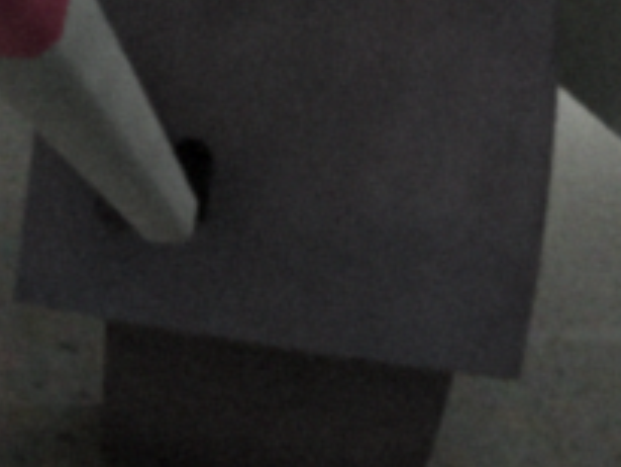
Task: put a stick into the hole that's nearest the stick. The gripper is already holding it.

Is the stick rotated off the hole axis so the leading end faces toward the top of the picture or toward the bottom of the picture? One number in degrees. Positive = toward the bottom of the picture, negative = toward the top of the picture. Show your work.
Leading end at (169, 218)
30 mm back along its center line: (72, 83)
If it were straight, that would be at (56, 244)
The difference has a component of 161.7 px toward the top of the picture
At about 19.43 px/mm, that's 161.7 / 19.43 = 8.3 mm
Its back end leans asin(8.3 / 30) = 16° that way, so its leading end points toward the bottom of the picture
Answer: +16
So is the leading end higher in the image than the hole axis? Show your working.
Leading end at (169, 218), hole at (152, 183)
Gap along the axis ≈ 11.0 mm
Pushed straight in, it lands at (191, 212)
Its miss has a component of 28.7 px toward the bottom of the picture
Scale that way ≈ 10.51 px/mm
Offset = 28.7 / 10.51 = 2.7 mm
Answer: No
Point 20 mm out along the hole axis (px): (96, 186)
